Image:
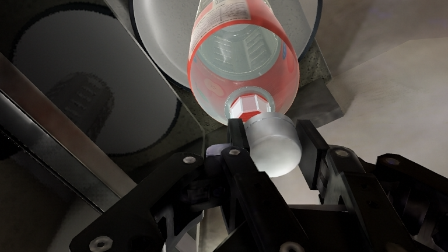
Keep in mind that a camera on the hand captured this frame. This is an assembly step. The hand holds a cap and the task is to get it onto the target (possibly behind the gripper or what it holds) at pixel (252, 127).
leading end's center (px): (267,133)
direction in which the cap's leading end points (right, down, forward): [-0.04, -0.62, 0.78]
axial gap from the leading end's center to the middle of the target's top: 7.0 mm
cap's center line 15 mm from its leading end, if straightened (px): (271,150)
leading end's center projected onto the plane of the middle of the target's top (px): (266,126)

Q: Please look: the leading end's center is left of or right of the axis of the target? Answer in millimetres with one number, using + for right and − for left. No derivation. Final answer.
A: +7.8

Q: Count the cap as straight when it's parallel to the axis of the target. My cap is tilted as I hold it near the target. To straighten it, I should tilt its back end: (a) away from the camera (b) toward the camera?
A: b

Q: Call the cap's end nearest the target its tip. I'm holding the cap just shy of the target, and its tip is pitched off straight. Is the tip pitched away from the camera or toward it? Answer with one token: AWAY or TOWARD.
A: TOWARD
